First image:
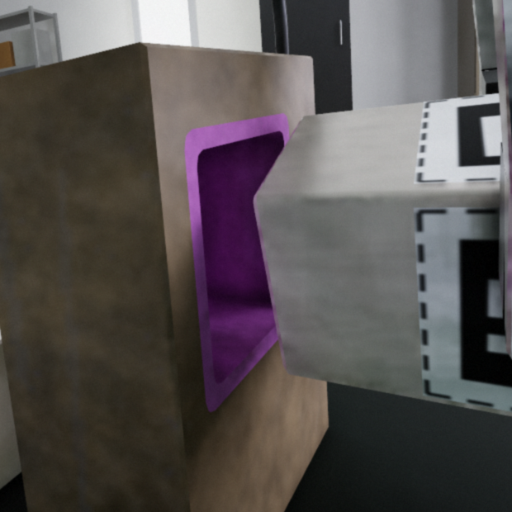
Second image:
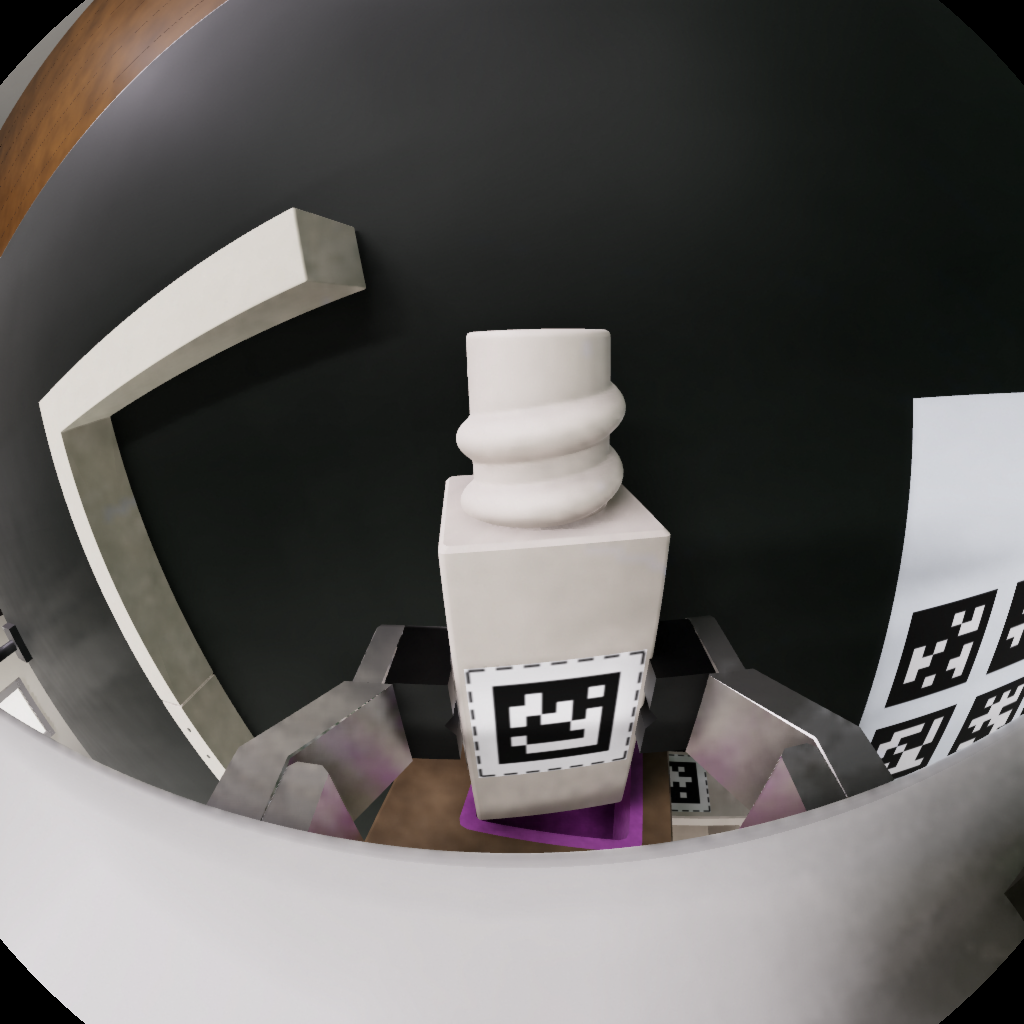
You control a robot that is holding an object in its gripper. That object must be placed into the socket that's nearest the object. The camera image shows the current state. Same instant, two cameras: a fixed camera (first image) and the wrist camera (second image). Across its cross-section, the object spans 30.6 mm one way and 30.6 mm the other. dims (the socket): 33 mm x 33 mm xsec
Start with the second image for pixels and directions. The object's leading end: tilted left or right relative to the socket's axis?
right
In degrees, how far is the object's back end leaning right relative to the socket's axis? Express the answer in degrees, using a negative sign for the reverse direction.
-3.9
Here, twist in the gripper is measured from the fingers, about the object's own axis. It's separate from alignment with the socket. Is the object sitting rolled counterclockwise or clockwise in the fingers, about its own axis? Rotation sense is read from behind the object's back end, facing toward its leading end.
counterclockwise
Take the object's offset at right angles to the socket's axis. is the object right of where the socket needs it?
no
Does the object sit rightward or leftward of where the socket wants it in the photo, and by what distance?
Leftward, 4.9 mm
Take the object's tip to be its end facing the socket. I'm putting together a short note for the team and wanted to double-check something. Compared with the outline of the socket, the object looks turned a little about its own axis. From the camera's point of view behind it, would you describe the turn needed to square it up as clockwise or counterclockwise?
Clockwise
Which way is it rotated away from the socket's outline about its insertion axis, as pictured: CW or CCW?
CCW
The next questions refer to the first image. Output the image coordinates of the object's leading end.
(292, 237)
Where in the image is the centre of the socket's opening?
(253, 243)
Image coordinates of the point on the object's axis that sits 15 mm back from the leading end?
(407, 240)
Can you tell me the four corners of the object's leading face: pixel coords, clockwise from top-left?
(300, 114), (320, 264), (283, 376), (249, 196)
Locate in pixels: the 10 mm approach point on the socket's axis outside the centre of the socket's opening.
(322, 248)
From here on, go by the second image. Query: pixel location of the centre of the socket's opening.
(560, 773)
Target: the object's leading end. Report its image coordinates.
(541, 760)
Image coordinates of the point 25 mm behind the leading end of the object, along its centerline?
(541, 683)
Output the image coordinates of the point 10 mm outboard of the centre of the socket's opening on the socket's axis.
(565, 747)
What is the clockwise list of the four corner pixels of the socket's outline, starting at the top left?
(505, 714), (631, 730), (628, 840), (473, 818)
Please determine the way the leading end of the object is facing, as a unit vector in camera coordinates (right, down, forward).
[0.03, 0.93, 0.37]
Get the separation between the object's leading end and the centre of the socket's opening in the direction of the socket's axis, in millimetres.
4.3
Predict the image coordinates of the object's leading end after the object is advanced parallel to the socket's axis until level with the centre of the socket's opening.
(539, 770)
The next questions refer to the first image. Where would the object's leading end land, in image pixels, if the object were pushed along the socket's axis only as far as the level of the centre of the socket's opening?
(264, 235)
